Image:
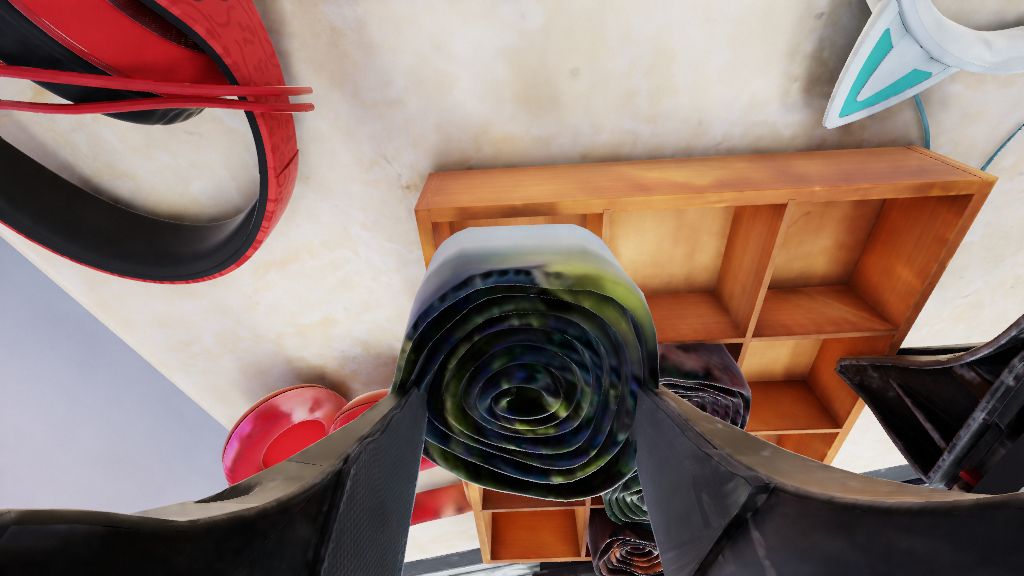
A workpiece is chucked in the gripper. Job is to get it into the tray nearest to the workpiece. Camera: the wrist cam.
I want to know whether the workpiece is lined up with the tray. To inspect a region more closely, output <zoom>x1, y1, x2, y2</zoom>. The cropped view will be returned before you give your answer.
<zoom>300, 0, 770, 470</zoom>
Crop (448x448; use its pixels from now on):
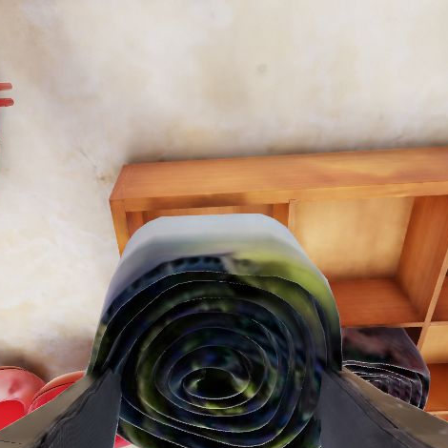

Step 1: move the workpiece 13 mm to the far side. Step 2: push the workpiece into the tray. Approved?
Not yet. Swing the workpiece's tail end 11 degrees to the far side, pivoting on its leading end. Then make that move, and guide it straight in.
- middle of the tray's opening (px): (210, 275)
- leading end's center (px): (212, 298)
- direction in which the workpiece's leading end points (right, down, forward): [0.02, -0.39, 0.92]
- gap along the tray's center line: 37 mm
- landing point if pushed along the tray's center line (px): (210, 254)
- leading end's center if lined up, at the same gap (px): (212, 320)
